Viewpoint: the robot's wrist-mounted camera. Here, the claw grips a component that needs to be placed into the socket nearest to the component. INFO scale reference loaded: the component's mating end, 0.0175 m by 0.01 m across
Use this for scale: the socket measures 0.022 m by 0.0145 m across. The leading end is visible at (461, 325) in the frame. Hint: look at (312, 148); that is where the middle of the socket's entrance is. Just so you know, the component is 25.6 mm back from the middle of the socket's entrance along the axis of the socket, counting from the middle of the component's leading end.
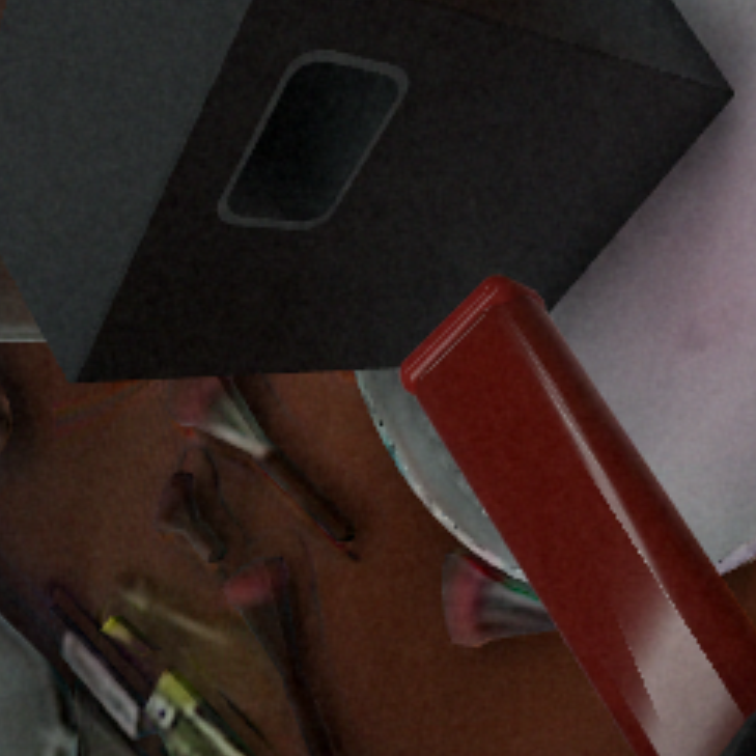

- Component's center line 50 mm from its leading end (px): (697, 695)
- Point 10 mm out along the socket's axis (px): (354, 217)
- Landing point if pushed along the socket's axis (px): (354, 149)
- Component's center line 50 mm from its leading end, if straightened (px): (690, 702)
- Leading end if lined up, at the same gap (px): (421, 329)

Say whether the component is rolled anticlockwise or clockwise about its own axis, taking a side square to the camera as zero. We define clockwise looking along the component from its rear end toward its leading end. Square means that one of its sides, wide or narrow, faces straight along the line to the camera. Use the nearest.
Anticlockwise

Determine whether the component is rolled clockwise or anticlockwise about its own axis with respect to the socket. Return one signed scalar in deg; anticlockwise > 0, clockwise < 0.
-16

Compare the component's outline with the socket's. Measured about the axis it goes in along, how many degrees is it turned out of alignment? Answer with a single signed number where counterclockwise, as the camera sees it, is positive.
-16 degrees

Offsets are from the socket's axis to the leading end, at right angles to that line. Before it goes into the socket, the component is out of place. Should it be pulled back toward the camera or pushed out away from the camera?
Pulled back

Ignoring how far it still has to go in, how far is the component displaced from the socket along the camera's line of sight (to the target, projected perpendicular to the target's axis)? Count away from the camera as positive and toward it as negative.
+4.1 mm

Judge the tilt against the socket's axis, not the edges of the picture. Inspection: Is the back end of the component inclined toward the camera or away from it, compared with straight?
The back end is inclined 3° toward the camera.

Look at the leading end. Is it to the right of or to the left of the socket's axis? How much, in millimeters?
Right, 4.1 mm
